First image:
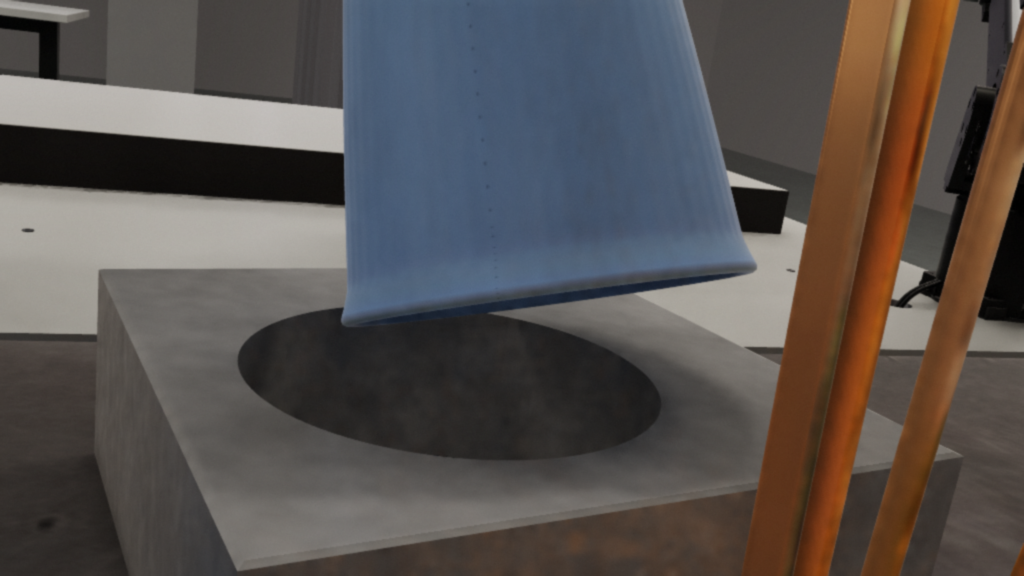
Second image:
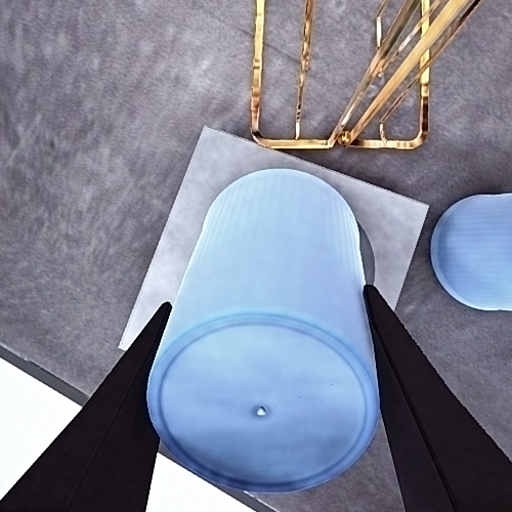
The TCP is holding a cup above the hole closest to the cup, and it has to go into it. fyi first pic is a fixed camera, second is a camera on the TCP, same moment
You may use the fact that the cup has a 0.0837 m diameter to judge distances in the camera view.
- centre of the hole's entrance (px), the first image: [453, 367]
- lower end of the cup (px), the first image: [548, 300]
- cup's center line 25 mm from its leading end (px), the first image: [532, 179]
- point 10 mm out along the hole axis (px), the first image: [459, 321]
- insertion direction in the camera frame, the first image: [-0.13, 0.96, 0.25]
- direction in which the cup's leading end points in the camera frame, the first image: [0.13, 0.99, -0.04]
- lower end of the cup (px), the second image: [279, 246]
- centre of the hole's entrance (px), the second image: [301, 268]
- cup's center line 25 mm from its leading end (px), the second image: [277, 266]
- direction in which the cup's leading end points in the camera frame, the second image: [0.04, -0.32, 0.95]
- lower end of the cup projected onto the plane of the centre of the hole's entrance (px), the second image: [279, 247]
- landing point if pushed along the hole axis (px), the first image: [537, 375]
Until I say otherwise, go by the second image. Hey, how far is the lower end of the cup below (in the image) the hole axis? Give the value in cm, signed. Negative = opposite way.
-1.2
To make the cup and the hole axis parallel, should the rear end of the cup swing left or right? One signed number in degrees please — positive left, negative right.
-3
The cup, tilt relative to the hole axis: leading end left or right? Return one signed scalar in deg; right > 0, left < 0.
3
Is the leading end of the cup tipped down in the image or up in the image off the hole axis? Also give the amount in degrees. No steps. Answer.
23 degrees up
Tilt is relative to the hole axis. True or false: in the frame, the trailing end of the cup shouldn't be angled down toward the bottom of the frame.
True
